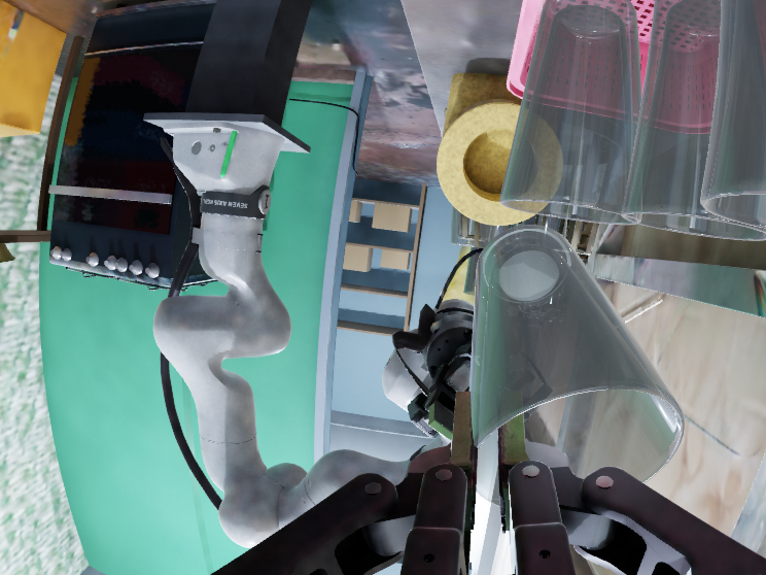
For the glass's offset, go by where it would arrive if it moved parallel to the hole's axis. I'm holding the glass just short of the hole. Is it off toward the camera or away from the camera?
It's off away from the camera.
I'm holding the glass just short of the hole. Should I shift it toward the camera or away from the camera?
I should shift it toward the camera.
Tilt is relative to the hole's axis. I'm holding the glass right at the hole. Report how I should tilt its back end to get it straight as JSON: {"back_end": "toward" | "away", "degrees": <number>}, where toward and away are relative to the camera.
{"back_end": "toward", "degrees": 6}
